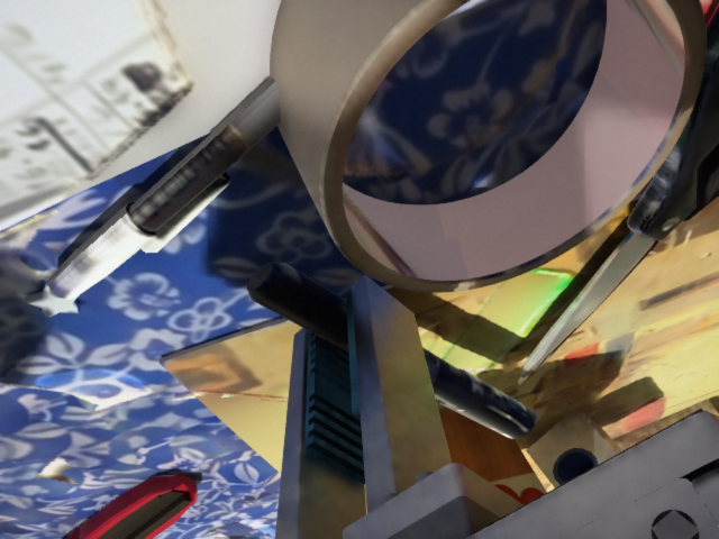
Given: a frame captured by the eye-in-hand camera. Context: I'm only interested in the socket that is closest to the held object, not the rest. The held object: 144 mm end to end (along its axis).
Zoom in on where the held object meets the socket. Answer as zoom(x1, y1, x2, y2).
zoom(370, 280, 620, 530)
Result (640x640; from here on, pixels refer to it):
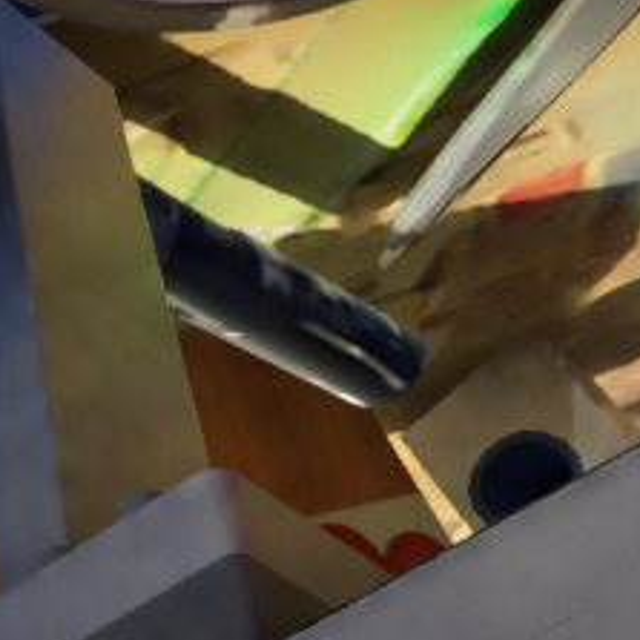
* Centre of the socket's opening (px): [524, 482]
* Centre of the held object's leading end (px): [388, 370]
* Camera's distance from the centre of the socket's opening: 33.3 cm
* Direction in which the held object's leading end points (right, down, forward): [0.67, 0.45, 0.59]
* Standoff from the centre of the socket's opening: 85.6 mm
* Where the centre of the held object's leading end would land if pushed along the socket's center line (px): [548, 462]
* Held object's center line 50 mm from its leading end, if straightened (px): [251, 291]
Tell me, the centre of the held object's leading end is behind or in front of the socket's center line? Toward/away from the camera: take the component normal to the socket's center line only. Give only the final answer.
In front
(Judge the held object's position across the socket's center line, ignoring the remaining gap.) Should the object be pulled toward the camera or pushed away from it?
pushed
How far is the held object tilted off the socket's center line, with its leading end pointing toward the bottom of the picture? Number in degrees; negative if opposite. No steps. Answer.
0
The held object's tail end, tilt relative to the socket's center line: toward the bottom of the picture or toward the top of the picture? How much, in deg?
0°
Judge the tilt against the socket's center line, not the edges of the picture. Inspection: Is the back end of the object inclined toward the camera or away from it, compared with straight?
The back end is inclined 7° away from the camera.
